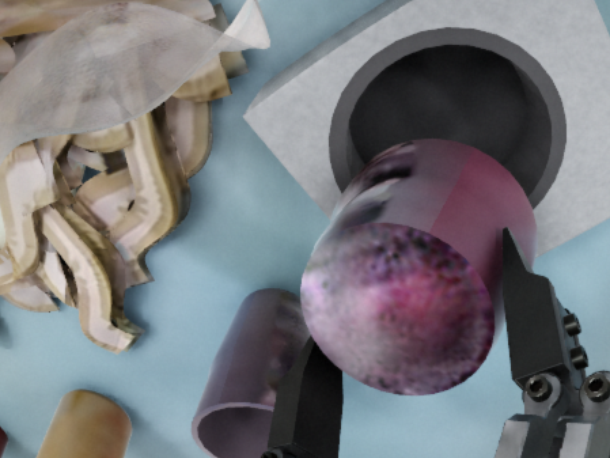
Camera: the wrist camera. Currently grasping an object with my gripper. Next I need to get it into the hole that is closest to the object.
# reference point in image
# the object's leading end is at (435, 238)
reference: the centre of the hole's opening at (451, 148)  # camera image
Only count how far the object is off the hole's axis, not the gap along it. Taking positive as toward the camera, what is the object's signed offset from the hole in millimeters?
-29.4 mm
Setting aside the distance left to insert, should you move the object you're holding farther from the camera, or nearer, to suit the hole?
Nearer
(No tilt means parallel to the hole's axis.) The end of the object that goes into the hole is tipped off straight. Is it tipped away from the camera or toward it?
away
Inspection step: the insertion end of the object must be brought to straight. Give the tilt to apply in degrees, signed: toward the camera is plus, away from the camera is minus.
15°
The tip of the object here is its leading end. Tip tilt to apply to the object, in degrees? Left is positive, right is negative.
+16°
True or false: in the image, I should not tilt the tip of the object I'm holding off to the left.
False
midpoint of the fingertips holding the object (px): (417, 269)
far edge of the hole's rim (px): (473, 231)
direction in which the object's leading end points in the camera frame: [0.25, -0.42, 0.87]
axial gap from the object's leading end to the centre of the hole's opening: 15.9 mm
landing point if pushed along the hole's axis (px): (430, 218)
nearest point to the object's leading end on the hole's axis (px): (458, 164)
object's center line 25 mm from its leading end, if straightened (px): (444, 276)
